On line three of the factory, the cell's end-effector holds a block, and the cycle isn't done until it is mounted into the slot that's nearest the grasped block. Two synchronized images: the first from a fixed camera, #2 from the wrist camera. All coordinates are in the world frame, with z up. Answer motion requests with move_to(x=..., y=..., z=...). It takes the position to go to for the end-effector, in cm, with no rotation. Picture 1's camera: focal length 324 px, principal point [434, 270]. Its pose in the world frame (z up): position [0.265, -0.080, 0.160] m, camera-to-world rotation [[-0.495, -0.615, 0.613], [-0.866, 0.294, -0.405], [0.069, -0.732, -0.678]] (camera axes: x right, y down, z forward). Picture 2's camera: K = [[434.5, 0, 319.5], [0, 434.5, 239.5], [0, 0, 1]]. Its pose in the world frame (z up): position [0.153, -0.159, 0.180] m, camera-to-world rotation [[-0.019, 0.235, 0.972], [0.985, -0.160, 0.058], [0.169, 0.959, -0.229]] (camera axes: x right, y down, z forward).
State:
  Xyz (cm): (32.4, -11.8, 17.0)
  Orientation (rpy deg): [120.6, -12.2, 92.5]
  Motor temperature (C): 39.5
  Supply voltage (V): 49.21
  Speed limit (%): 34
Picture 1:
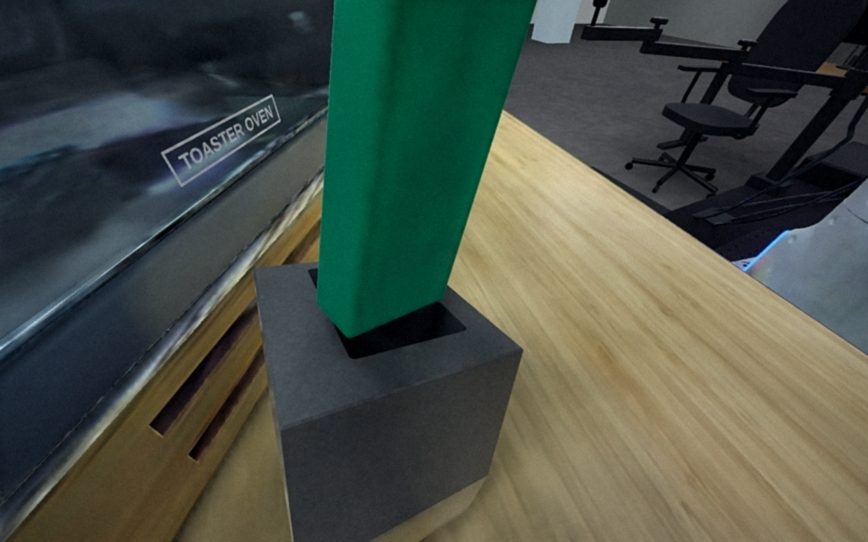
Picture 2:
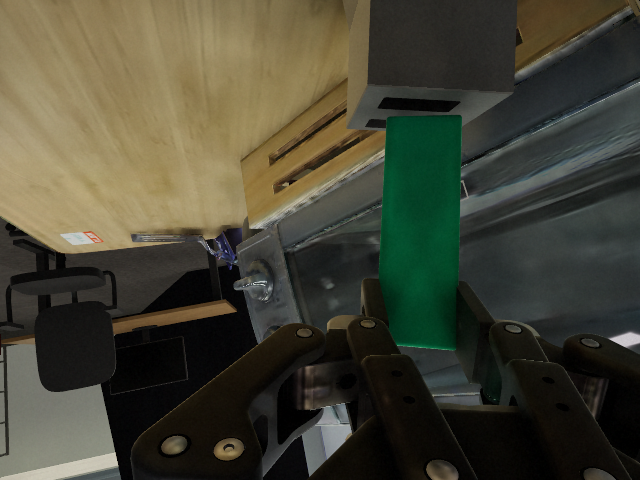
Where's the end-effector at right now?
(32.4, -11.8, 17.0)
